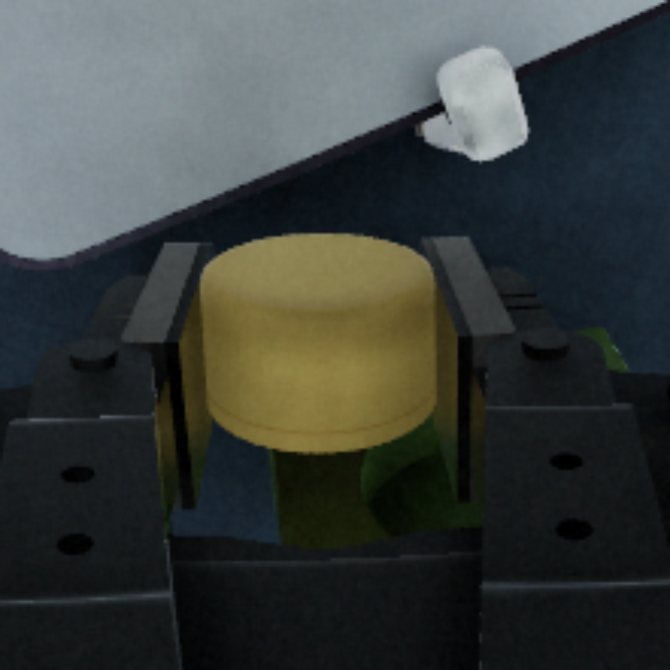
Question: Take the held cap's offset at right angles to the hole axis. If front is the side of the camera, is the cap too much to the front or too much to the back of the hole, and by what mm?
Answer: Too much to the back, 5 mm.

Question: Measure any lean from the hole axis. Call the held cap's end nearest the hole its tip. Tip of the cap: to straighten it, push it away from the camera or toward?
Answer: Away

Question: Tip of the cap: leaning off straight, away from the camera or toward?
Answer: Toward

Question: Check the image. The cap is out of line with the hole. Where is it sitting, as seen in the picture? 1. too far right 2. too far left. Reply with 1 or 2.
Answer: 2
